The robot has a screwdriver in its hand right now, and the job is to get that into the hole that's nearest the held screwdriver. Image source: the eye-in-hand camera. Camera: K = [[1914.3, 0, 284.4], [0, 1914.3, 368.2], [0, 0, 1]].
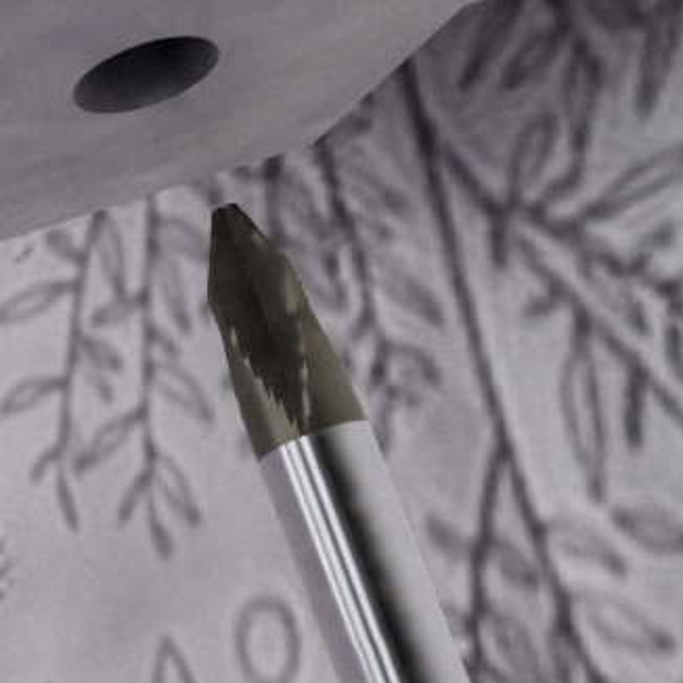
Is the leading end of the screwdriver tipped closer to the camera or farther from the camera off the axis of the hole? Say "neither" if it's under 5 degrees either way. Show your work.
If it were straight, the screwdriver would be seen about 71° from end-on
It's seen about 72° from end-on
Its tail end leans 72 - 71 = 1° farther from the camera, so its leading end points closer to the camera
=> neither

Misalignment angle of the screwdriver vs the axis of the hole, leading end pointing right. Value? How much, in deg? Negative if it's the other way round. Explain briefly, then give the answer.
Leading end at [224, 209]
20 mm back along its center line: [359, 567]
If it were straight, that would be at [353, 568]
The difference has a component of 6.6 px right
At about 20.0 px/mm, that's 6.6 / 20.0 = 0.3 mm
Its tail end leans asin(0.3 / 20) = 1° that way, so its leading end points left
=> -1

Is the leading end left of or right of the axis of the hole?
Right

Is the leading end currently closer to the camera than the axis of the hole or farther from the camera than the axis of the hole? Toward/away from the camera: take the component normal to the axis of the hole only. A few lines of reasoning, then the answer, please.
Leading end at [224, 209], hole at [146, 76]
Gap along the axis ≈ 2.8 mm
Pushed straight in, it lands at [207, 161]
Its miss has a component of 100.3 px farther from the camera
Scale that way ≈ 7.49 px/mm
Offset = 100.3 / 7.49 = 13.4 mm
=> Farther
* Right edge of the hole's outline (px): [219, 50]
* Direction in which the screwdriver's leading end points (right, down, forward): [-0.35, -0.91, 0.22]
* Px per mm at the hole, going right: 21.8
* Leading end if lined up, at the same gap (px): [165, 131]
